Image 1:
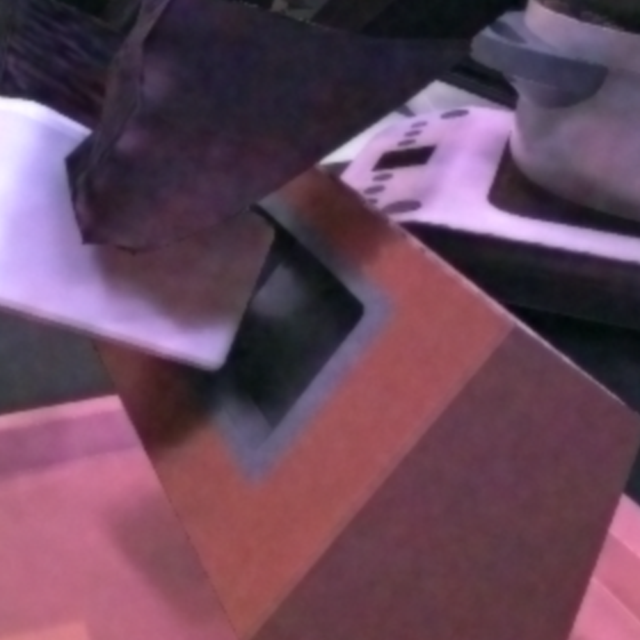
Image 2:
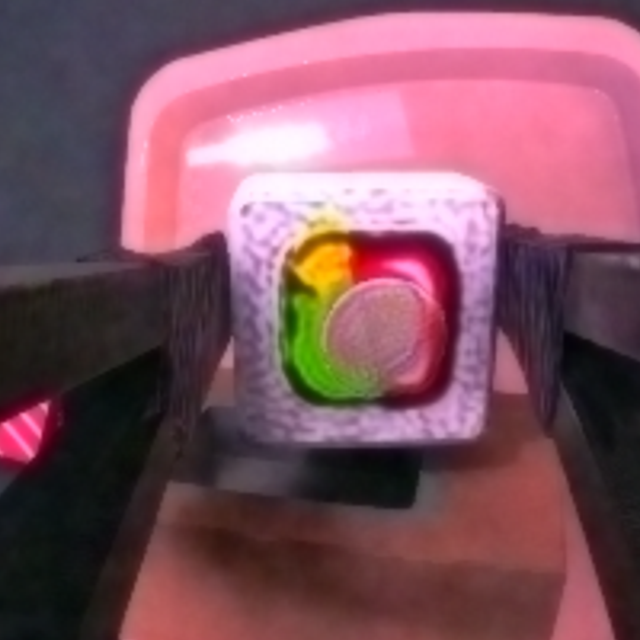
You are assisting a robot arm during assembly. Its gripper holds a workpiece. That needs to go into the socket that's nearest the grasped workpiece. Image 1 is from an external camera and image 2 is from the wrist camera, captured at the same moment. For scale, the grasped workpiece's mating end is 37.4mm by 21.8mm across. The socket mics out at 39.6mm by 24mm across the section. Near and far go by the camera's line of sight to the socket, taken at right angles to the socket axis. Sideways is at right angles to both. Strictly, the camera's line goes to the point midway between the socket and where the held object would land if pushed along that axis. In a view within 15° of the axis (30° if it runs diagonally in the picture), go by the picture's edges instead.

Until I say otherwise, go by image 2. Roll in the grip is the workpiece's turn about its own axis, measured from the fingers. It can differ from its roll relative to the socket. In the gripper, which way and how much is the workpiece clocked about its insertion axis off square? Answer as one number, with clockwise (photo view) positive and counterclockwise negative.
-6°

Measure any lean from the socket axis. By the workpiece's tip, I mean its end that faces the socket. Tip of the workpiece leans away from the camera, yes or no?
No

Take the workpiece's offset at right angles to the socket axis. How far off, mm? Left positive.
-9.6 mm

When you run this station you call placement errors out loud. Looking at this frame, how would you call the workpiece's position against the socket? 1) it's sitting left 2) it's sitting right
2

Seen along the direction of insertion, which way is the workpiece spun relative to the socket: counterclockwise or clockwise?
It's spun counterclockwise.

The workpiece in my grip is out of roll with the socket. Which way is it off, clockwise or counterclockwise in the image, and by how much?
Counterclockwise, by 15°.

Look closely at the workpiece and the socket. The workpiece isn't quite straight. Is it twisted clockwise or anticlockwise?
anticlockwise
